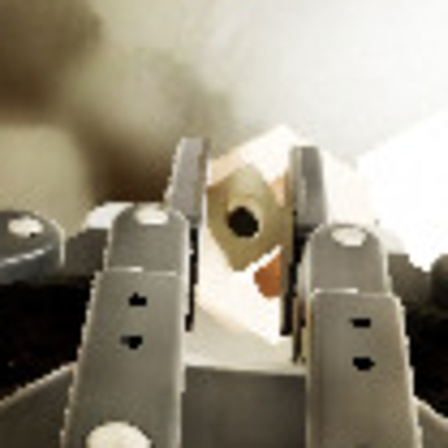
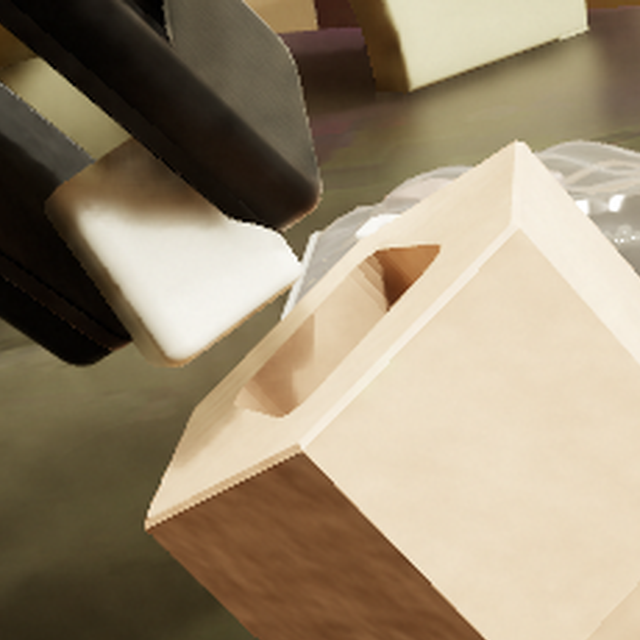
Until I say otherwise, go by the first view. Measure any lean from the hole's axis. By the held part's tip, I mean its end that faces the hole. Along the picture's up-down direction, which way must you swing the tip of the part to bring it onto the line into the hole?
Upward
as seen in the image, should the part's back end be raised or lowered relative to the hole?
it should be lowered.
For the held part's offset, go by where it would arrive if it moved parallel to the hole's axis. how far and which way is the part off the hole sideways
7 mm left
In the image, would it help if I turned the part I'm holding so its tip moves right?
Yes
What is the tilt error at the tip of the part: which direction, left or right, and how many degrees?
Left, 7.2°
